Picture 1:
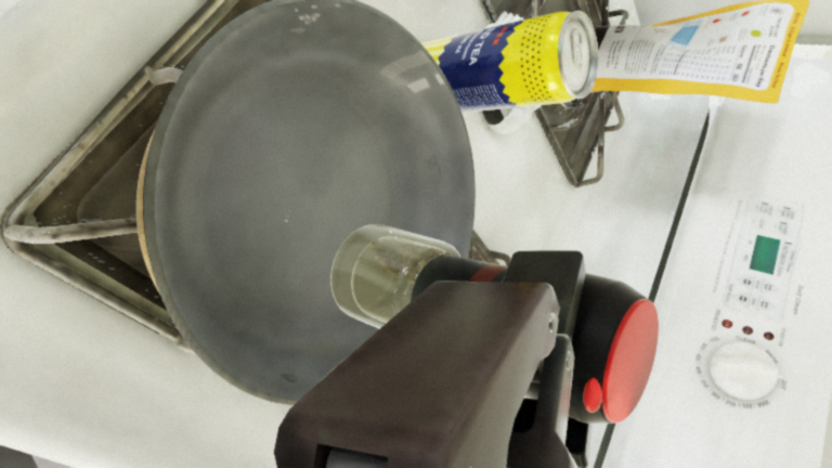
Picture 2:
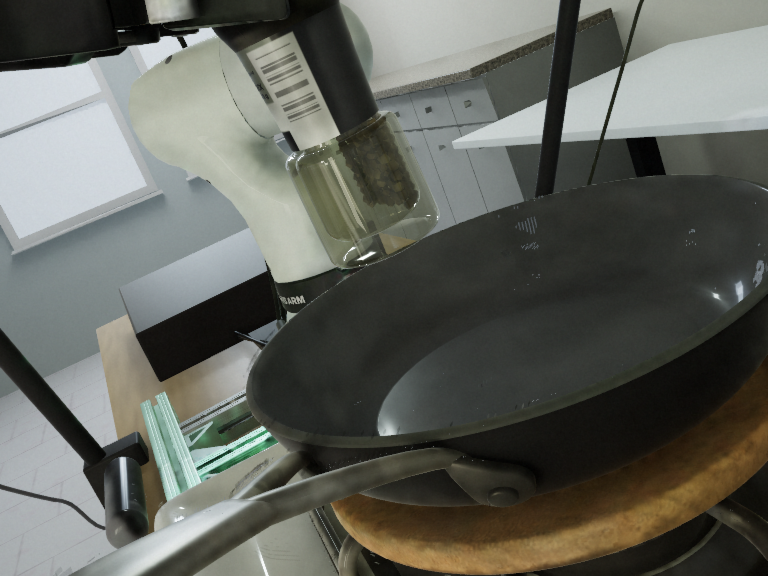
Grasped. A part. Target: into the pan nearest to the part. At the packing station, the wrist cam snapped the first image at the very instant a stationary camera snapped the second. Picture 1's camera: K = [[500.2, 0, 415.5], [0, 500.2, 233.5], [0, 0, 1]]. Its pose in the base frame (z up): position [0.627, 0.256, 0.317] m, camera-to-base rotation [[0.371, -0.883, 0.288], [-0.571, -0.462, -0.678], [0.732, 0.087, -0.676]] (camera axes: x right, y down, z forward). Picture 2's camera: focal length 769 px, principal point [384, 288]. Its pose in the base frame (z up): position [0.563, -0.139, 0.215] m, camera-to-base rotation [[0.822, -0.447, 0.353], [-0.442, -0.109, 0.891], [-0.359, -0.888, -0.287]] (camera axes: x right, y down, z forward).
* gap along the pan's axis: 32.5 mm
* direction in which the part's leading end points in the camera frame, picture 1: [-0.72, -0.18, 0.67]
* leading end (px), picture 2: [387, 241]
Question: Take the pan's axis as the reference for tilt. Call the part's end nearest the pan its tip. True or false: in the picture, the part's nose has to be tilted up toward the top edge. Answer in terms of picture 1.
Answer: False
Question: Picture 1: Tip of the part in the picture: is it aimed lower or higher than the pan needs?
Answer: higher
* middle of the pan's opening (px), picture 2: [498, 282]
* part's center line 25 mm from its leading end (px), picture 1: [405, 283]
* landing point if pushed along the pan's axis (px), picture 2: [418, 320]
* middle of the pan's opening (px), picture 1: [358, 207]
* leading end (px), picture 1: [366, 269]
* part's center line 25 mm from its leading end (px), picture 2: [358, 179]
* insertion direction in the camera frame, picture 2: [0.36, 0.89, 0.29]
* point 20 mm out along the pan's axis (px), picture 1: [384, 210]
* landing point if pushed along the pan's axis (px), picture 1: [322, 260]
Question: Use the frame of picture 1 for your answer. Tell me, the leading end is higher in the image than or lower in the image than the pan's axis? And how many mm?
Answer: 29.1 mm lower
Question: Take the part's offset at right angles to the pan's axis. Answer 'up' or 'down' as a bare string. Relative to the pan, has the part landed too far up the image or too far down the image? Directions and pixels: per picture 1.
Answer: down
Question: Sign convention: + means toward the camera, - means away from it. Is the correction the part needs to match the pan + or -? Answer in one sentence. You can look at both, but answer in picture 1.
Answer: The correction is -.
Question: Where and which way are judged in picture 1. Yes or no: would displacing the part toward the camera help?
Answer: No
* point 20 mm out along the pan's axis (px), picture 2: [480, 234]
